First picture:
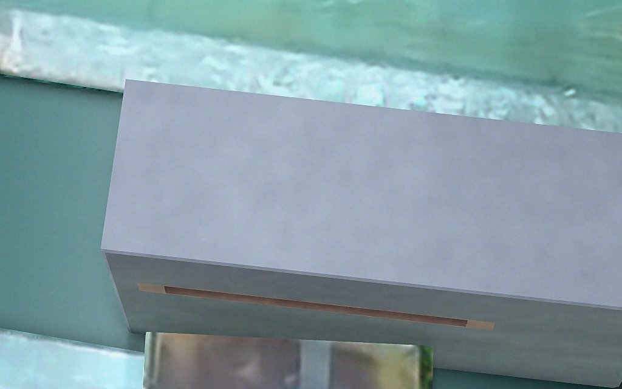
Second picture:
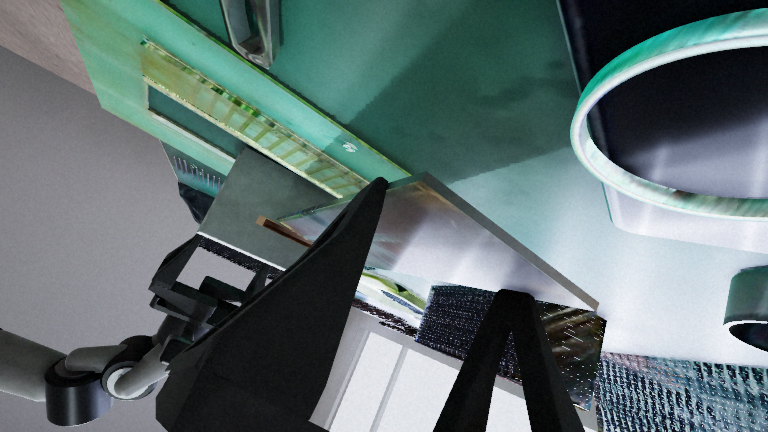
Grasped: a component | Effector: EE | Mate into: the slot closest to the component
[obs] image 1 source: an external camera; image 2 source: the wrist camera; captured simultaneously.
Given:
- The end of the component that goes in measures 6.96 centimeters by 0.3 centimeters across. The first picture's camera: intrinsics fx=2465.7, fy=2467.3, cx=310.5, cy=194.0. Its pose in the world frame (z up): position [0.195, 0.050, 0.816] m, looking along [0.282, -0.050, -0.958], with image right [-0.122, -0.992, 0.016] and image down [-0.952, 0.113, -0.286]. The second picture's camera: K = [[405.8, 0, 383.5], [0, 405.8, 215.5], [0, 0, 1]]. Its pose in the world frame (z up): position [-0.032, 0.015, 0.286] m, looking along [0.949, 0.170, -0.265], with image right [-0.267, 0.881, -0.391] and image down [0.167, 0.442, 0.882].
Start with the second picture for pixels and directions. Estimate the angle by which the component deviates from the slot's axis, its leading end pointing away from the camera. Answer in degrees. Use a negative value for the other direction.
5

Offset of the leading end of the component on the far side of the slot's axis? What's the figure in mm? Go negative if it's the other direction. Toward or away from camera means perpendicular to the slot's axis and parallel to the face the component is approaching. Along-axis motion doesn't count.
5.8

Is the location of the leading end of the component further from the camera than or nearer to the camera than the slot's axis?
further

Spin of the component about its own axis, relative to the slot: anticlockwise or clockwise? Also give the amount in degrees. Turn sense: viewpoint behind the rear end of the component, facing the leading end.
clockwise, 7°

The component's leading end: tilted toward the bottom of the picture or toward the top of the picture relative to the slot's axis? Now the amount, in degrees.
up, 1°

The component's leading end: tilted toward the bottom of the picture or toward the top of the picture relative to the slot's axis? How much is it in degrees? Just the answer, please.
up, 1°
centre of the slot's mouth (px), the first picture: (315, 306)
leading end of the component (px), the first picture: (290, 337)
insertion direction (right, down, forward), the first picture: [0.12, -0.95, 0.29]
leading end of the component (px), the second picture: (311, 240)
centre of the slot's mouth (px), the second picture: (302, 240)
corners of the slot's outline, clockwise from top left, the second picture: (266, 218), (338, 253), (335, 260), (262, 225)
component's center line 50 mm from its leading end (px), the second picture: (325, 240)
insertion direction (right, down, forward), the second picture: [-0.47, 0.06, 0.88]
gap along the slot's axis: 7.9 mm
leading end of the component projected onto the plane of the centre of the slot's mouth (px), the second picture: (308, 240)
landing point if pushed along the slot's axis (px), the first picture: (293, 306)

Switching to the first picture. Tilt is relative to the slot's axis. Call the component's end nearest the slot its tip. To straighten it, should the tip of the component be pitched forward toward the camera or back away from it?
The tip should be pitched forward toward the camera.

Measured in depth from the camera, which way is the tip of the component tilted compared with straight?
Away from the camera
